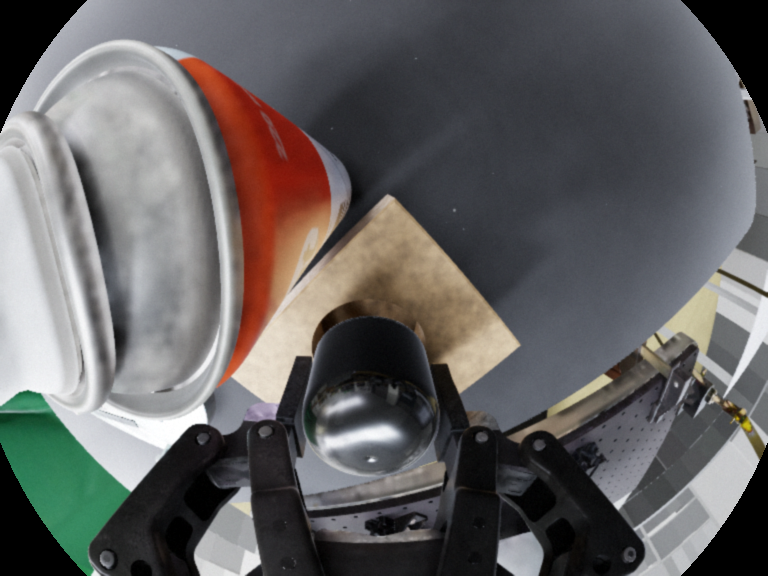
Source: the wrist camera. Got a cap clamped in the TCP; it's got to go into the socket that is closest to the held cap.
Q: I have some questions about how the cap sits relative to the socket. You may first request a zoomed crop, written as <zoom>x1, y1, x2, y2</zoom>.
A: <zoom>220, 230, 530, 540</zoom>
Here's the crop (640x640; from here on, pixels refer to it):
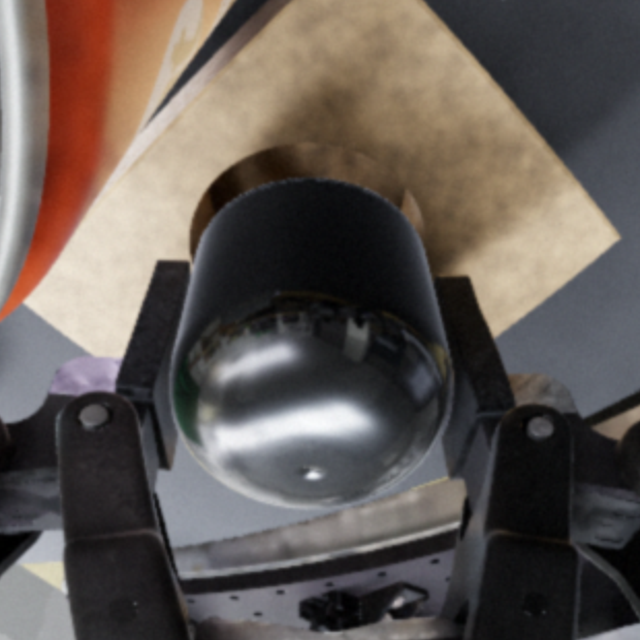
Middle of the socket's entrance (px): (307, 252)
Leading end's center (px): (310, 279)
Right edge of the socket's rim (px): (425, 249)
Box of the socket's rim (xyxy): [189, 143, 425, 340]
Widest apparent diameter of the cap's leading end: 231 px
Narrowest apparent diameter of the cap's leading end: 182 px
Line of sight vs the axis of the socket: 33.7°
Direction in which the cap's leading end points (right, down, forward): [-0.04, -0.38, 0.92]
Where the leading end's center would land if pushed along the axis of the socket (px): (310, 266)
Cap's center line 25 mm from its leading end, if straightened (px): (312, 354)
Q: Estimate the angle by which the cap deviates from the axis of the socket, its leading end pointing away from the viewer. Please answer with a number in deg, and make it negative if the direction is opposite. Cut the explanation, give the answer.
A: -1.5
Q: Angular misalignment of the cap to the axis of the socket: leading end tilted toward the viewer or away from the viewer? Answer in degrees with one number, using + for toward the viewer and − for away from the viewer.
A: 1.5
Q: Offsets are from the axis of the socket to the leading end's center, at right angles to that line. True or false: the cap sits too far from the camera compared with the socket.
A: True
